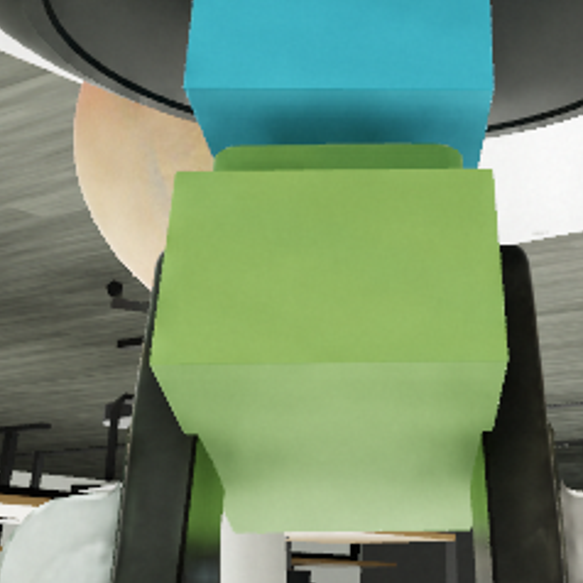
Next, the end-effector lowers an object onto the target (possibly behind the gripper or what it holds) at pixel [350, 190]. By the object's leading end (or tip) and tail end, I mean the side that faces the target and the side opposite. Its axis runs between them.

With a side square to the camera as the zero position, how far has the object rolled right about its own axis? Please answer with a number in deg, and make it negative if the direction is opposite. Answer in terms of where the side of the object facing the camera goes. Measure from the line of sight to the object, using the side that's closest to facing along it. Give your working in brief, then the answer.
Across its leading end, its midline runs from [240, 262] to [453, 259]
Square to the camera, that would run from [240, 260] to [452, 261]
So it's rolled about 3° left
=> -3
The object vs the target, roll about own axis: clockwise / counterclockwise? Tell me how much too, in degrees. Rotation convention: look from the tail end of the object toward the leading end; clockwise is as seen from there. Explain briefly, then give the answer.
Across its leading end, its midline runs from [240, 262] to [453, 259]
Matched to the target, that would run from [240, 262] to [453, 259]
So it's rolled about 0°
=> 0°
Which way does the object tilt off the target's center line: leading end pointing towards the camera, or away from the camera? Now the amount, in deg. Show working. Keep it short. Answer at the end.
If it were straight, the object would be seen about 75° from end-on
It's seen about 66° from end-on
Its tail end leans 75 - 66 = 9° towards the camera, so its leading end points away from the camera
=> away, 9°
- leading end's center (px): [347, 261]
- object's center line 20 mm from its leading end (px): [343, 428]
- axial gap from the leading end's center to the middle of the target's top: 8.5 mm
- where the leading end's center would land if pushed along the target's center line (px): [349, 194]
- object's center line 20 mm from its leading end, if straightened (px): [342, 434]
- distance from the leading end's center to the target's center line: 1.8 mm
